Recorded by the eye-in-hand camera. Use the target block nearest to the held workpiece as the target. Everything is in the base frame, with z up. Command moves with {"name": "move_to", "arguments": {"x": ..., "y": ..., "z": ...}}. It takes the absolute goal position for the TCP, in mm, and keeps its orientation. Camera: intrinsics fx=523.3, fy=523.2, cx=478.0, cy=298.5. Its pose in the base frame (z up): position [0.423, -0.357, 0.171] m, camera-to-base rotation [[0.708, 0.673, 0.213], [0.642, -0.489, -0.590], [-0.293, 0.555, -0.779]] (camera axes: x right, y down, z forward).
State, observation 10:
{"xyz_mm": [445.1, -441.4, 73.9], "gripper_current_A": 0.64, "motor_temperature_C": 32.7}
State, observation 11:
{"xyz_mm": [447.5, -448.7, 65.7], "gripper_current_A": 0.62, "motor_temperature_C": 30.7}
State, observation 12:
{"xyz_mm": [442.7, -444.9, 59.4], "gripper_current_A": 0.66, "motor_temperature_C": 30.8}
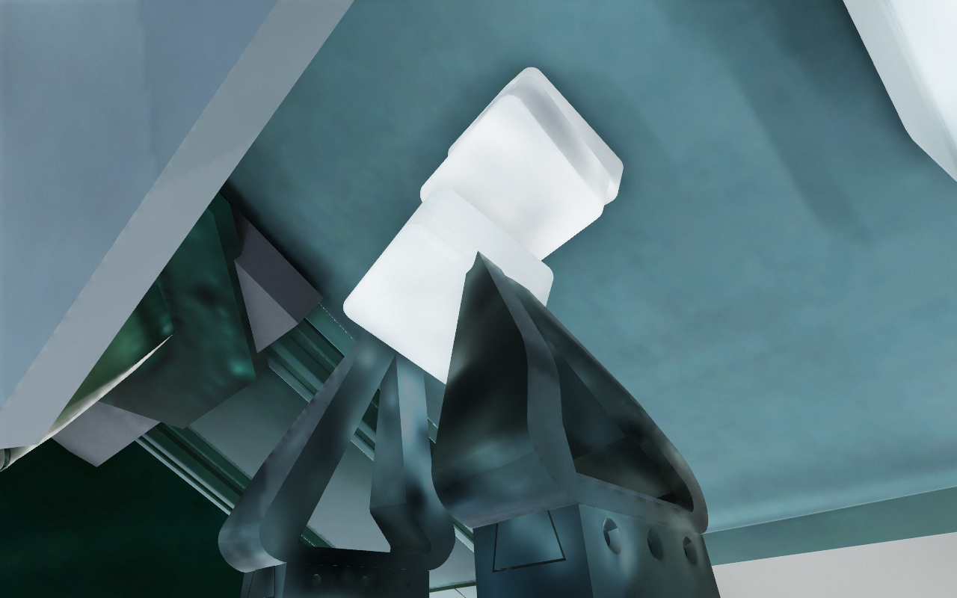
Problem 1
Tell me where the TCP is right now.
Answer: [442.7, -444.9, 59.4]
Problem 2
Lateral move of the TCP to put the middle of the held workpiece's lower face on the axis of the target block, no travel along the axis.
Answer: {"name": "move_to", "arguments": {"x": 437.4, "y": -422.5, "z": 59.4}}
